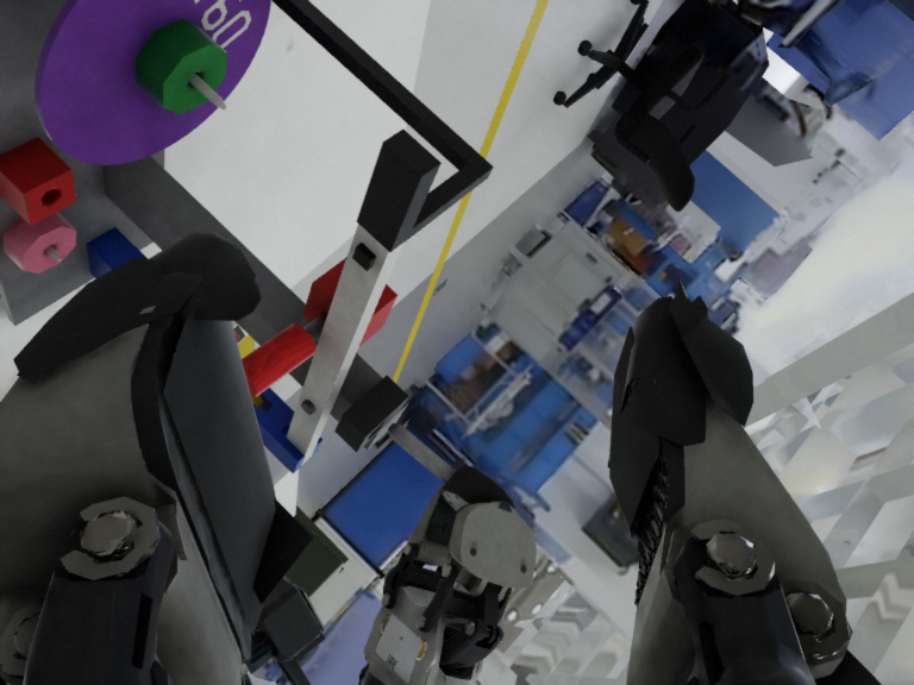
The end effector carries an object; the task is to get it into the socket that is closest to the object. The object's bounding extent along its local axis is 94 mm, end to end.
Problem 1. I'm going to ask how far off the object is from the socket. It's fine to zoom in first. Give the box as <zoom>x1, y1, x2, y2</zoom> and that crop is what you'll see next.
<zoom>340, 370, 460, 490</zoom>
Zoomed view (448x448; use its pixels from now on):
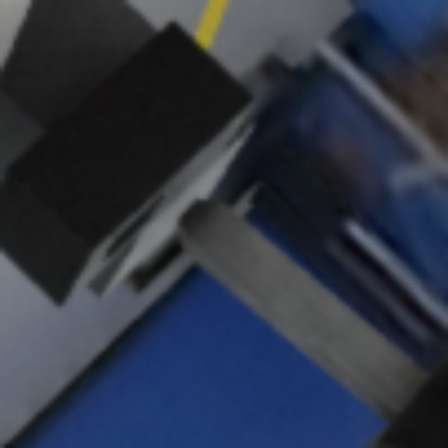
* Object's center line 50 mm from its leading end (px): [410, 400]
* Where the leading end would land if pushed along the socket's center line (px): [168, 195]
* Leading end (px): [185, 212]

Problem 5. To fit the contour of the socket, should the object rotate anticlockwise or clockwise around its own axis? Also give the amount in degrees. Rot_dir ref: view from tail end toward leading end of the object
Hard to tell from this view: somewhere between 44 degrees clockwise and 5 degrees clockwise. I'd look again from closer, or from another side.
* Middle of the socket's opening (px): [133, 228]
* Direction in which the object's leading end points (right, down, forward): [-0.77, -0.63, 0.08]

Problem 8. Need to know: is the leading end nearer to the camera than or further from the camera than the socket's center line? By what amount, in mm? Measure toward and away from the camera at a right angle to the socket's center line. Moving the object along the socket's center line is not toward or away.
Hard to tell from this view: probably between 4 mm nearer and 26 mm further. I'd look again from closer, or from another side.

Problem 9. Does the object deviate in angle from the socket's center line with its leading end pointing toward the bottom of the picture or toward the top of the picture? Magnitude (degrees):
Down, 4 degrees

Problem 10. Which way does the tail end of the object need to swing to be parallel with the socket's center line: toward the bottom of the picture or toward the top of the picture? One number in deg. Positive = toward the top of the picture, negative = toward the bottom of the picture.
-4

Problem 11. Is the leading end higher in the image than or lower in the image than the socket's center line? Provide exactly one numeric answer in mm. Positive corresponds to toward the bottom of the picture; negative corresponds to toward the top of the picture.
-8

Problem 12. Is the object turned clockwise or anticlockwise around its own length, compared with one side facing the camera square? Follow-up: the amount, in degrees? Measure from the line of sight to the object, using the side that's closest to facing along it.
Unclear from this view: somewhere between 19 degrees clockwise and 21 degrees anticlockwise. I'd look again from closer, or from another side.
